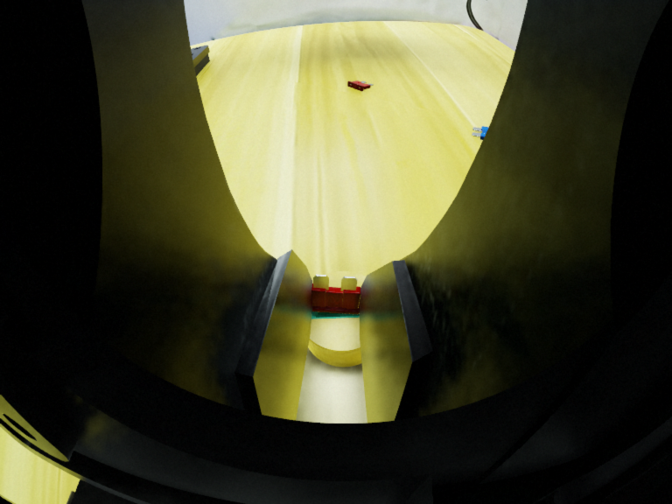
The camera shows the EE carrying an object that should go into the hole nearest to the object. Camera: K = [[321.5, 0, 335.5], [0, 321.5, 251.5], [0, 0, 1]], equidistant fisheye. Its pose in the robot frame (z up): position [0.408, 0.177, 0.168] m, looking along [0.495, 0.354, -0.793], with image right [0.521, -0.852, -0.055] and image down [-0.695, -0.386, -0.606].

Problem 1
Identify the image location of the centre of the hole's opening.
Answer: [342, 308]
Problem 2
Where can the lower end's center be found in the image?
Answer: [333, 307]
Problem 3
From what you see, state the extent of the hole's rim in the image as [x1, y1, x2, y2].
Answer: [314, 299, 370, 317]
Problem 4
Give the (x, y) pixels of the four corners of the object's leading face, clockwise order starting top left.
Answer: [308, 299], [359, 302], [359, 315], [306, 311]
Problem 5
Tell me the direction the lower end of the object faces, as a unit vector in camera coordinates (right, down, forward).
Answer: [-0.04, 0.65, 0.76]
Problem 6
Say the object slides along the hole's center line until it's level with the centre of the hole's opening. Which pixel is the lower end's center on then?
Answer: [333, 309]
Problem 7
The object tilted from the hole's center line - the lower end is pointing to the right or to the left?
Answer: Left
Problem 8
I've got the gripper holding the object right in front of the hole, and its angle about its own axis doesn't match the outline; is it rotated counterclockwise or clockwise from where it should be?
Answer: It's rotated 3.8° clockwise from where it should be.
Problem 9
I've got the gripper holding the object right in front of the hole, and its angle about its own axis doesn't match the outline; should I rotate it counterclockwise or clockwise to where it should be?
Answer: Rotate it 3.8° counterclockwise.
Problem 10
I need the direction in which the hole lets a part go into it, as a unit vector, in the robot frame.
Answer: [0.00, 0.00, -1.00]
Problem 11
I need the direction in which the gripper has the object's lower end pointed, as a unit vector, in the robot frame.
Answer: [-0.09, 0.05, -0.99]
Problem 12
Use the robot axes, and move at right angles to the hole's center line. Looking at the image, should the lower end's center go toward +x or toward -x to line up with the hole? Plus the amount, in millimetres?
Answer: +x, 2 mm
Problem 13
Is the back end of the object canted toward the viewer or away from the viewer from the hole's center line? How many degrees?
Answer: Away, 2.5°
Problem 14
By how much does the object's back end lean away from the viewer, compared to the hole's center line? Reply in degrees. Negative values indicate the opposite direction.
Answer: +2.5
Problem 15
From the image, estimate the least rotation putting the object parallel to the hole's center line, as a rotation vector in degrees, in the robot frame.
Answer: [-3, -5, 0]
